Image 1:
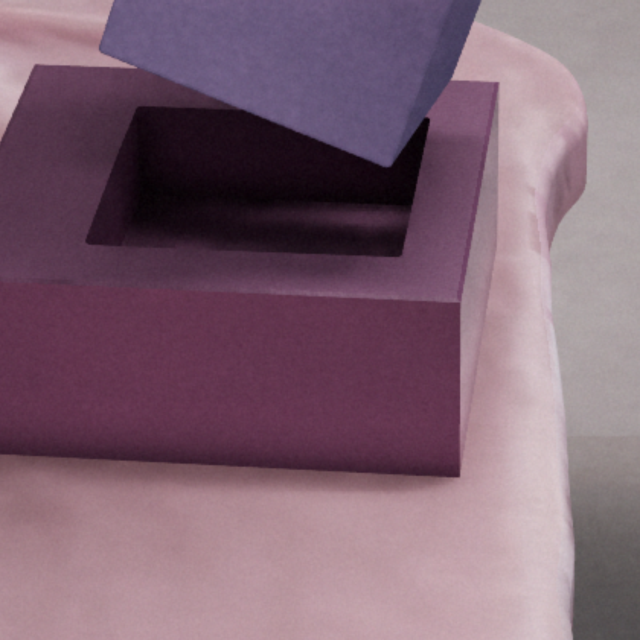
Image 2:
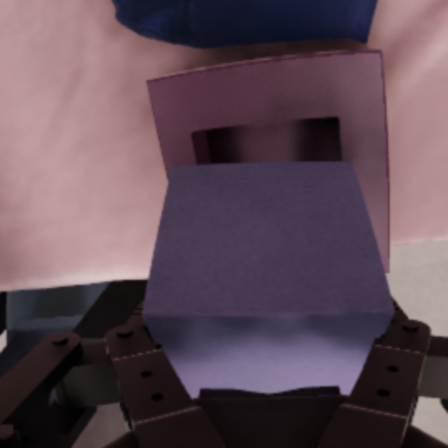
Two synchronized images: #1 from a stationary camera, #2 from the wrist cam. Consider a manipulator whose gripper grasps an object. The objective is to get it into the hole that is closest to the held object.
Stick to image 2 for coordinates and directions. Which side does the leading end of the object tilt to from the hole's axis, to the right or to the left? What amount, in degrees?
left, 13°
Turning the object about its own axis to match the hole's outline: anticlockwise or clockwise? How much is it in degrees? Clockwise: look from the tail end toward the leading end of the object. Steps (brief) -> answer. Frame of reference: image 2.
Across its leading end, its midline runs from (184, 229) to (343, 224)
Matched to the hole, that would run from (187, 236) to (343, 216)
So it's rolled about 8° clockwise
Final answer: anticlockwise, 8°
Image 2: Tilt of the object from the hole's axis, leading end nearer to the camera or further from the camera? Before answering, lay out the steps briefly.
Leading end at (264, 226)
50 mm back along its center line: (266, 322)
If it were straight, that would be at (243, 291)
The difference has a component of 28.0 px further from the camera
At about 2.24 px/mm, that's 28.0 / 2.24 = 12.5 mm
Its tail end leans asin(12.5 / 50) = 14° that way, so its leading end points nearer to the camera
Final answer: nearer
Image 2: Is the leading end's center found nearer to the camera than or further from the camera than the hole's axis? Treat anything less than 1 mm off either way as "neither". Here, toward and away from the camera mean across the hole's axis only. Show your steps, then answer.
Image 2: leading end at (264, 226), hole at (272, 193)
Image 1: leading end at (279, 67), hole at (262, 178)
Let g be the gap along the axis, d the offset away from image 2's camera, and s the offset to the right in image 2
s ≈ 1.3 mm
In image 2 it looks 15.3 mm out along the axis: 0.38 g + 0.93 d - 0.01 s = 15.3
In image 1 it looks 25.5 mm out along the axis: 0.89 g - 0.24 d + 0.38 s = 25.5
Solving: g = 29.3 mm, d = 4.5 mm
Final answer: further
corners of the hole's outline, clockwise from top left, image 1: (135, 105), (430, 117), (401, 258), (83, 244)
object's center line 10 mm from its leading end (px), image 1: (293, 29)
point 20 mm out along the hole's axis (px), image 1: (260, 102)
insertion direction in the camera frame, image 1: [0.02, 0.87, 0.49]
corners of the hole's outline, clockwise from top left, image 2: (190, 131), (339, 115), (347, 252), (216, 258)
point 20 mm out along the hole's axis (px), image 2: (266, 208)
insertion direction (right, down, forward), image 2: [0.15, -0.47, 0.87]
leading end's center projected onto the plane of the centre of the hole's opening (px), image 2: (272, 201)
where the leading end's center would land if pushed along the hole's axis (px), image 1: (282, 181)
